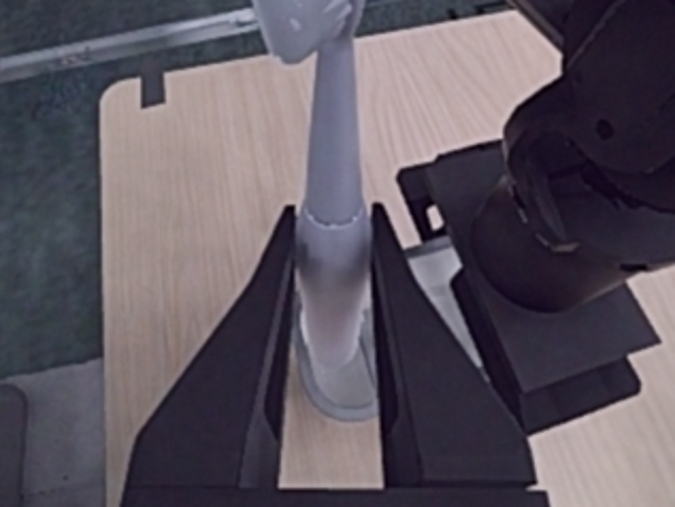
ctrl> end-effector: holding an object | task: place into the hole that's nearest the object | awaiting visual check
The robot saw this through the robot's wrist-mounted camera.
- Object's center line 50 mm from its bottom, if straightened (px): (331, 324)
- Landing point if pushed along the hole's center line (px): (332, 347)
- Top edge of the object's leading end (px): (332, 320)
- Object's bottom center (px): (332, 344)
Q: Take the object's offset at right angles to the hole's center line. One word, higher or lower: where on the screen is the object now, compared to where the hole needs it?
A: lower
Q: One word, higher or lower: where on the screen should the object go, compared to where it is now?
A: higher
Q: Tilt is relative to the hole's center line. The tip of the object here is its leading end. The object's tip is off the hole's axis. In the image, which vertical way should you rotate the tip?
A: Up
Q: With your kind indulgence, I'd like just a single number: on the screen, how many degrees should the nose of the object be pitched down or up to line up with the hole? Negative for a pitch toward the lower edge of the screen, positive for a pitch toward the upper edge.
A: +5°
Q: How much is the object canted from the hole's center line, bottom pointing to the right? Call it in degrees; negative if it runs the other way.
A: -1
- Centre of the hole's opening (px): (333, 344)
